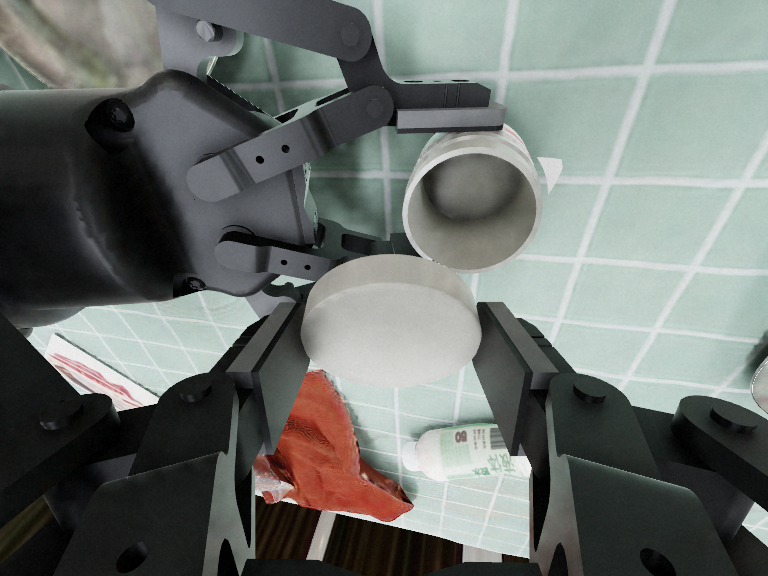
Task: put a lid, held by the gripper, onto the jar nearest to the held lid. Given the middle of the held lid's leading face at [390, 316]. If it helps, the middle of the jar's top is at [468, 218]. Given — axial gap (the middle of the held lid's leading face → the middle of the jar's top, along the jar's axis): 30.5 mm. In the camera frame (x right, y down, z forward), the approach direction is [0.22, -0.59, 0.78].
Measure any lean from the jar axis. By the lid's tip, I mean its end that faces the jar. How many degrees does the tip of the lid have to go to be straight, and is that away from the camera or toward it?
9°, away from the camera
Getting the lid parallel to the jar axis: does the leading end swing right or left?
right
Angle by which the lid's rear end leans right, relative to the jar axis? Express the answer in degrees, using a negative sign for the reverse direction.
12
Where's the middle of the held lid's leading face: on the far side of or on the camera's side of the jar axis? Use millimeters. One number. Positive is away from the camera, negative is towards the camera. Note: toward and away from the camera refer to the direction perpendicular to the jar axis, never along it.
23.8
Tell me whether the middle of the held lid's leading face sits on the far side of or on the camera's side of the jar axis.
far side
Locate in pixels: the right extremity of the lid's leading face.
[472, 319]
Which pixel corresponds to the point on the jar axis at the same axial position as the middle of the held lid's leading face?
[466, 266]
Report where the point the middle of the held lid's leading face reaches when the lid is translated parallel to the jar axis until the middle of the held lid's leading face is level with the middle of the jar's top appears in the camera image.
[406, 265]
